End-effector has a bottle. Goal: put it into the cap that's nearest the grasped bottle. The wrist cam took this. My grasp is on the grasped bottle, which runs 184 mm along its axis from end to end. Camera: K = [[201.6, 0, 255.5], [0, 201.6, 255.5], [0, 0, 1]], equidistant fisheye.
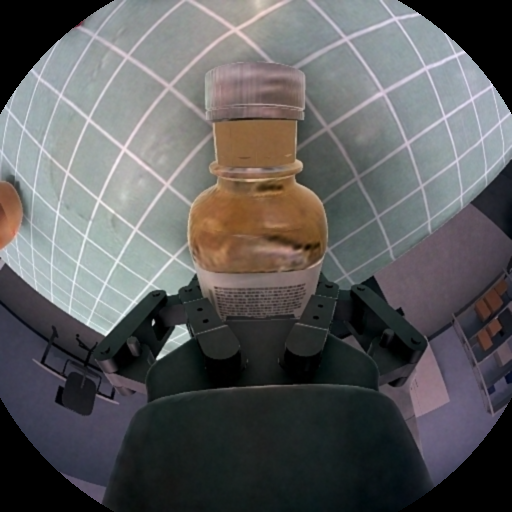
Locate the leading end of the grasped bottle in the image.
(254, 119)
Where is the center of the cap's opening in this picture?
(255, 117)
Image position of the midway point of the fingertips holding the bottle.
(258, 275)
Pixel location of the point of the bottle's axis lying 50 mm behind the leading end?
(257, 221)
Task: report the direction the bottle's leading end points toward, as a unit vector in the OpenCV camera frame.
[-0.02, -0.78, -0.62]
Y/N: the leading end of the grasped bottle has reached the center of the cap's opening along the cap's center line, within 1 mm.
yes
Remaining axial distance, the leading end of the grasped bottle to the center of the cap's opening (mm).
0.9 mm
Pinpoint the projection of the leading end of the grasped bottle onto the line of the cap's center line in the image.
(255, 119)
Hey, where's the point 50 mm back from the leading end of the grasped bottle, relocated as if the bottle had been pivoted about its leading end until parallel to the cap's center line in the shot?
(254, 220)
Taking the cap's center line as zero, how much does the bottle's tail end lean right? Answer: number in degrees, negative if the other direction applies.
1
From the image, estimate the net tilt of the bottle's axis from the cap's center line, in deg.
1 deg
